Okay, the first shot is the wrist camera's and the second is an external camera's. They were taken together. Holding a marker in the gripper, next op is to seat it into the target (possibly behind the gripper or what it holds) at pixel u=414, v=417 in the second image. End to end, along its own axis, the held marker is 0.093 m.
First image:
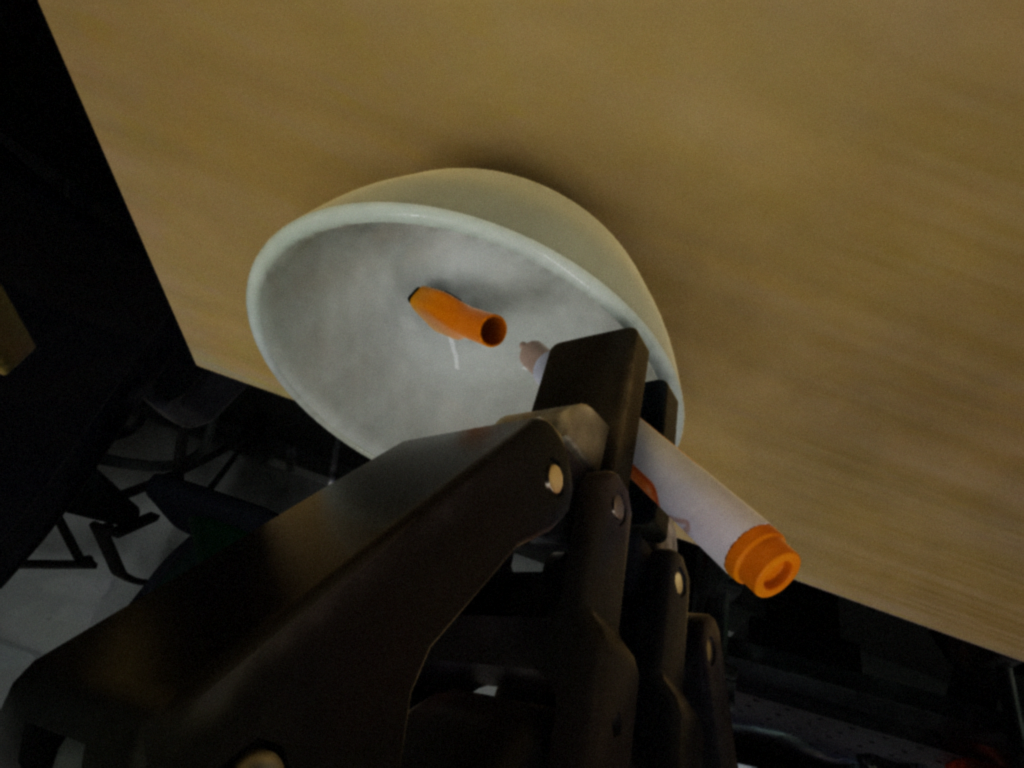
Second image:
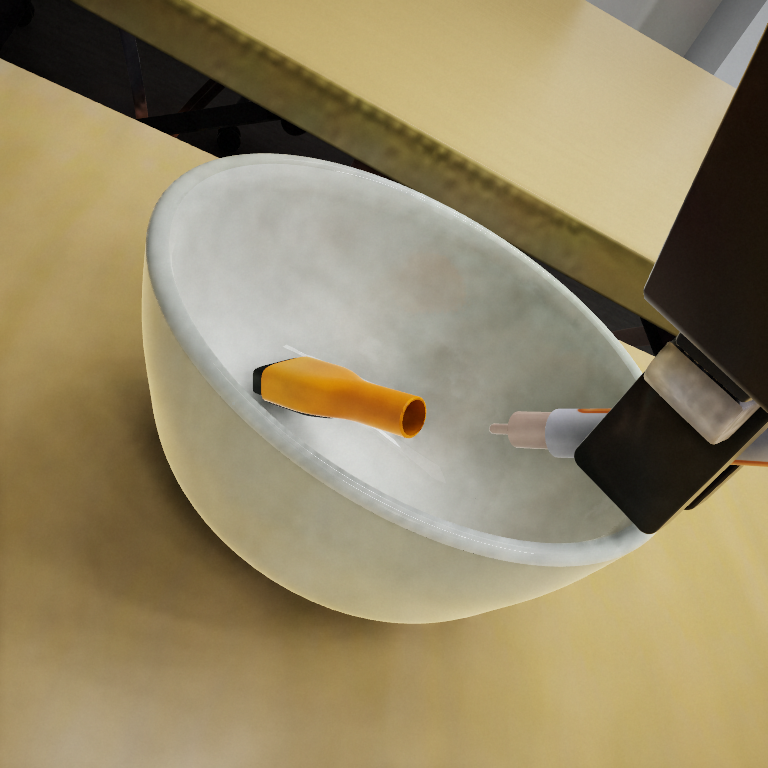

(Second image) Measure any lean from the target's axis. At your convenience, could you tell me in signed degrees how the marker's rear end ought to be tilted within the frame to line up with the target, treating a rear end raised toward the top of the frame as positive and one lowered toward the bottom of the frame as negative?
-12°
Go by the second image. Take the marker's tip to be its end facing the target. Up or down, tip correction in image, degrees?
Up 12°
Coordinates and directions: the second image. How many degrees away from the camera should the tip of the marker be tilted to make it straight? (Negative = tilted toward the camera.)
-6°
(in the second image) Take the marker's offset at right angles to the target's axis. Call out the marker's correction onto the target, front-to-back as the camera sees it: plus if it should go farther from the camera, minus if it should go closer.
-1.2 mm
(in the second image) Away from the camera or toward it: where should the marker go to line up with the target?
Toward it
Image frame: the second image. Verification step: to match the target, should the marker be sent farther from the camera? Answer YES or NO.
NO
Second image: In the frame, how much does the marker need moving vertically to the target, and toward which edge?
2.7 mm, toward the bottom edge
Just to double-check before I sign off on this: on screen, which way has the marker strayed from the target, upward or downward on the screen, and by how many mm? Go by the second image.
Upward, 2.7 mm
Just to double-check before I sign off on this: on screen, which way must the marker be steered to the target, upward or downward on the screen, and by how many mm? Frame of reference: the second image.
Downward, 2.7 mm
